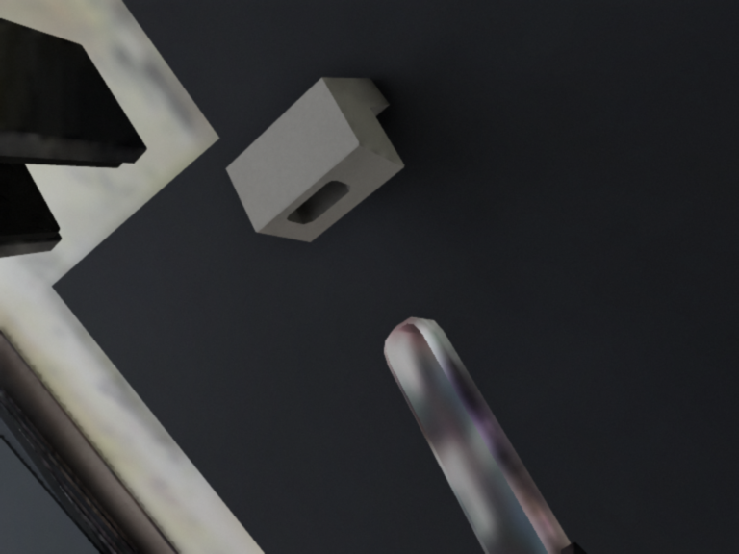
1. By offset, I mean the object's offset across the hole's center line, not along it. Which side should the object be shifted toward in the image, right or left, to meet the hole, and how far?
Left, 5 mm
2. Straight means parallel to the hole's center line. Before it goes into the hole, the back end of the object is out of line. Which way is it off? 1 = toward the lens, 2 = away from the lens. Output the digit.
1
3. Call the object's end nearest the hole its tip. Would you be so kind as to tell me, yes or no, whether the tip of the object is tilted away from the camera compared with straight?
Yes
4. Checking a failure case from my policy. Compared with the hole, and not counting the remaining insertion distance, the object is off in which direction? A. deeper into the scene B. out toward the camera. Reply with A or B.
A
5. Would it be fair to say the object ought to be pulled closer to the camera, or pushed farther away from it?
pulled
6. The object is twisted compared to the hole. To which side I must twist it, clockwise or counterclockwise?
Clockwise
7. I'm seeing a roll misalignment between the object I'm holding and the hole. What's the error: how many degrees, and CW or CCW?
8° CCW
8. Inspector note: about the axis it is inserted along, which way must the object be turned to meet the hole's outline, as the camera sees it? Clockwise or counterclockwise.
clockwise
